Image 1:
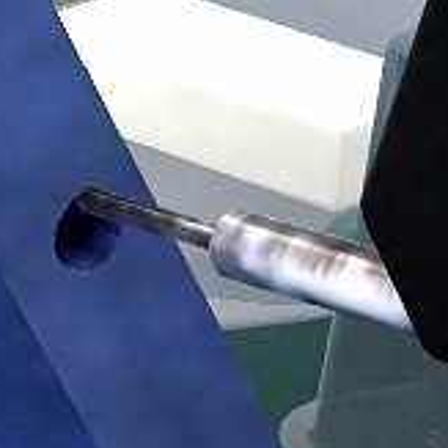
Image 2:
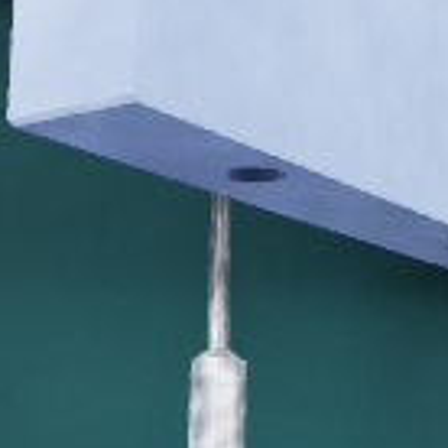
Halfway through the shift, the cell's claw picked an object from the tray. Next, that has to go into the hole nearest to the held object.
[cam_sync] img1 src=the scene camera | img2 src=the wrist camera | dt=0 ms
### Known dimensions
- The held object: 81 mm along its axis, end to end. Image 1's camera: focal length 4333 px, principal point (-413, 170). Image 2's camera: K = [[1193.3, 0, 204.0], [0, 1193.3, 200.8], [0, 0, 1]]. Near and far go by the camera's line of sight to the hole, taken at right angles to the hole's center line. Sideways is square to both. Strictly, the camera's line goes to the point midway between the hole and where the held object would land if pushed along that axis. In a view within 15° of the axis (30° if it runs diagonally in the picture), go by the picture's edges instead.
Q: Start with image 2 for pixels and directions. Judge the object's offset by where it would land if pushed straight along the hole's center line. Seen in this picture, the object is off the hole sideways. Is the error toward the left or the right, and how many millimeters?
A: Toward the left, 3.6 mm
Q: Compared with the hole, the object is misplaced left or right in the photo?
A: Left
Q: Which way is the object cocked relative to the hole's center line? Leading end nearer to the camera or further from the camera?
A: further
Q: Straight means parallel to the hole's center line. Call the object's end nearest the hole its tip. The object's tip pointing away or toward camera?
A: away
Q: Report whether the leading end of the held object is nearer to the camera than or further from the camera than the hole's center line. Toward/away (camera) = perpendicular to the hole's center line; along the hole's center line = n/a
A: nearer
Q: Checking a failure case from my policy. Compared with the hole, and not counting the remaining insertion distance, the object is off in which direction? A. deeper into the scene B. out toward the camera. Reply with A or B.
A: B
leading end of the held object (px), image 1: (85, 198)
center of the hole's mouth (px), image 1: (89, 230)
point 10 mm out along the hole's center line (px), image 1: (165, 270)
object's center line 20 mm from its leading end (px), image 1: (244, 246)
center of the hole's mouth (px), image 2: (253, 174)
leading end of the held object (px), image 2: (221, 192)
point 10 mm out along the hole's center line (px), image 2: (252, 261)
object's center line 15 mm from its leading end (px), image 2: (218, 325)
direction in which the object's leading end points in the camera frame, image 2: [0.02, -0.94, 0.34]
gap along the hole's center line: 3.2 mm
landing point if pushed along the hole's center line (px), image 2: (221, 164)
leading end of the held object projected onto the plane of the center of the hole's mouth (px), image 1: (61, 186)
